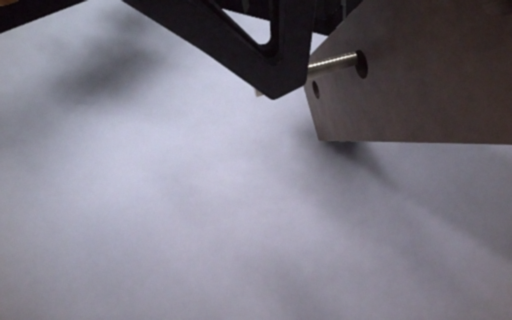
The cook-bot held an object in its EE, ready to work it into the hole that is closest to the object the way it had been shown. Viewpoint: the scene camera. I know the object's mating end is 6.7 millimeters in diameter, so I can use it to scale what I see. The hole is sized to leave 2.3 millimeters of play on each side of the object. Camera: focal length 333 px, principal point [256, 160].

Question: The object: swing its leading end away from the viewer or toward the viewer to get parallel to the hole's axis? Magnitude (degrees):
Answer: 1° away

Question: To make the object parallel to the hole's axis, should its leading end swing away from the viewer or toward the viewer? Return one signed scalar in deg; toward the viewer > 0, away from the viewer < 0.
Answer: -1

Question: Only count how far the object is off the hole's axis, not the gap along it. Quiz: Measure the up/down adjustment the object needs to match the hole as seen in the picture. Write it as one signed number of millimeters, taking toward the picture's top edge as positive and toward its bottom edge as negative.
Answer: -3.0 mm

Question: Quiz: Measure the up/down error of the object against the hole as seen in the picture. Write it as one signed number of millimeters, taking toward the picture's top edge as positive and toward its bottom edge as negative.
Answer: +3.0 mm

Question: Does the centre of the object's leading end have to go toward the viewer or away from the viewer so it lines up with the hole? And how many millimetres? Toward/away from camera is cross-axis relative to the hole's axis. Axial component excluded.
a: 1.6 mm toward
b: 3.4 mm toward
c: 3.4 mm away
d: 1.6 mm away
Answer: d

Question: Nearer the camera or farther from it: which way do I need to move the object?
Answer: Farther from it.

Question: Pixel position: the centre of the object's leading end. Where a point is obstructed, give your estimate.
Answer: [355, 57]

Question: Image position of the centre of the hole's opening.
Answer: [360, 64]

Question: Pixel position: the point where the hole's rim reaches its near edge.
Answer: [367, 62]

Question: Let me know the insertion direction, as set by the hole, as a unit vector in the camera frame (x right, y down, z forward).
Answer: [0.95, -0.29, 0.06]

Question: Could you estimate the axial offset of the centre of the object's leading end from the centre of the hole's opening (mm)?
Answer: 2.3

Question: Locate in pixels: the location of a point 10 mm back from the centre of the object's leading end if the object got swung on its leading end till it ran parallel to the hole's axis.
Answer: [330, 65]

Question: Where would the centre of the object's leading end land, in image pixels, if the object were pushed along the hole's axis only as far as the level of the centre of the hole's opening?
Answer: [360, 56]
